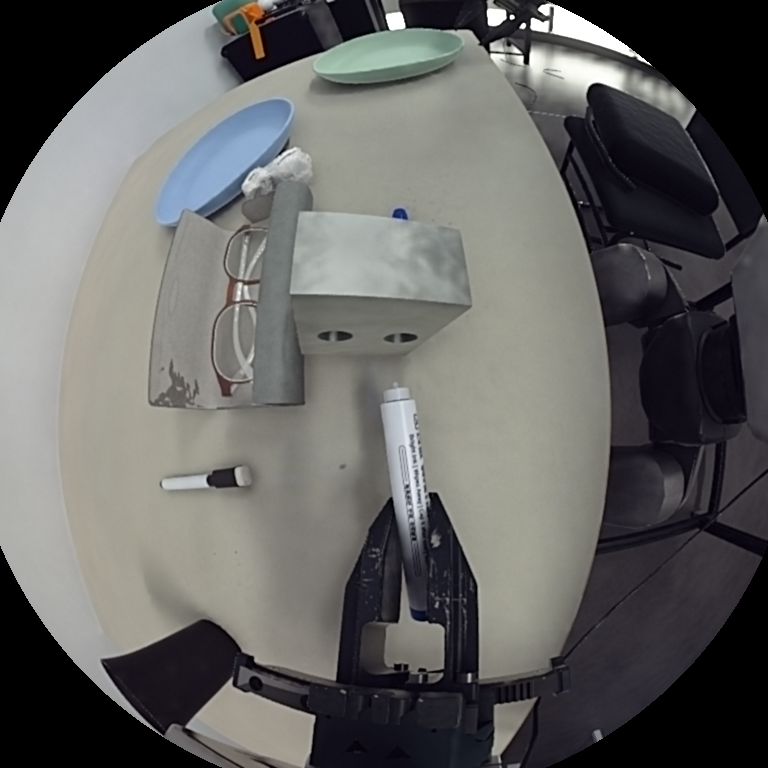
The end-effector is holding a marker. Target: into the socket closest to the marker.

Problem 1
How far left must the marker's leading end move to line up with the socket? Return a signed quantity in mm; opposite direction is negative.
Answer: -3

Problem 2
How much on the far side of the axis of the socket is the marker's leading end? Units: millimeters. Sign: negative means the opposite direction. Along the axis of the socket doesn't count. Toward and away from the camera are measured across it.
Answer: -7
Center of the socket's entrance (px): (400, 338)
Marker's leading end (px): (394, 382)
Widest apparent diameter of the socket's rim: 35 px
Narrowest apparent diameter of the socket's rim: 10 px
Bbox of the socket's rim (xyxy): [383, 333, 417, 342]
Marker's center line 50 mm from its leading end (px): (411, 507)
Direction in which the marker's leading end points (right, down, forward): [-0.13, -0.98, 0.15]
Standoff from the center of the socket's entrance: 20 mm
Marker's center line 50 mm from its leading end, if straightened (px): (399, 507)
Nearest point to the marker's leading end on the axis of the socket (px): (402, 384)
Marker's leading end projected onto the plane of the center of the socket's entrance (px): (392, 333)
